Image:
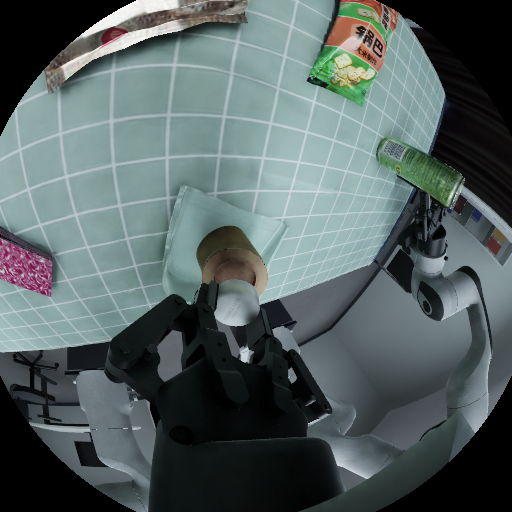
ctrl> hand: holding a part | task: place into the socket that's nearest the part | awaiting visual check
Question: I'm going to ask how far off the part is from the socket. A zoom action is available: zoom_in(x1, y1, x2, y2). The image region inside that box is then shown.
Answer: zoom_in(190, 240, 290, 340)
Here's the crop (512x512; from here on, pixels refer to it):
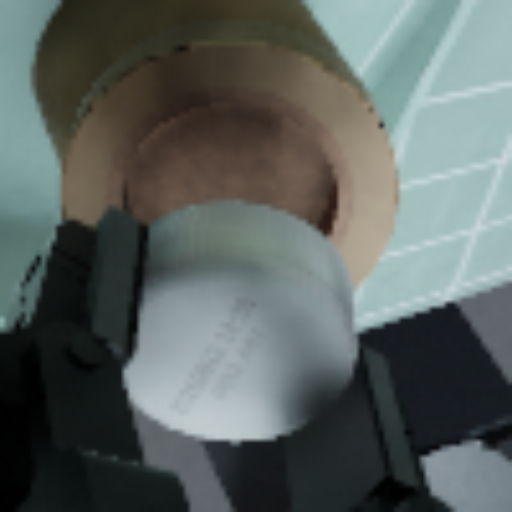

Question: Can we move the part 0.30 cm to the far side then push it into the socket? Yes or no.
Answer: No. That move goes the wrong way. Tilt the part's back end 4.7 degrees right and 6.3 degrees to the near side, pivoting on its leading end. Shift the part 0.30 cm to the near side. Then push it straight in.

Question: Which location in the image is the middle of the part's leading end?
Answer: (233,298)

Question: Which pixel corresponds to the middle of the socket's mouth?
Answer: (229,203)

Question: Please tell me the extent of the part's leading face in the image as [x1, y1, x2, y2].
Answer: [114, 199, 354, 383]

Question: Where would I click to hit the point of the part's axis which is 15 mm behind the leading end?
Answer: (228,358)

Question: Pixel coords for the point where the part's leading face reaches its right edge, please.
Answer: (354,298)

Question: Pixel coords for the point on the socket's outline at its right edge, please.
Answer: (338,199)

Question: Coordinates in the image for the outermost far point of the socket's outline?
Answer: (233,294)

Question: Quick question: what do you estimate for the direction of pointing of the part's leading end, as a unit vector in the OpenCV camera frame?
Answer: [-0.03, -0.46, 0.89]

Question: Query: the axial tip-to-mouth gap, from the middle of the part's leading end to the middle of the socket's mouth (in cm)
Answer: 2.90 cm

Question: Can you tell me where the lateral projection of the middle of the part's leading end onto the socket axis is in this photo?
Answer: (233,283)

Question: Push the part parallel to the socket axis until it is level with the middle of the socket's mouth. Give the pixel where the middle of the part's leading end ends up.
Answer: (229,217)
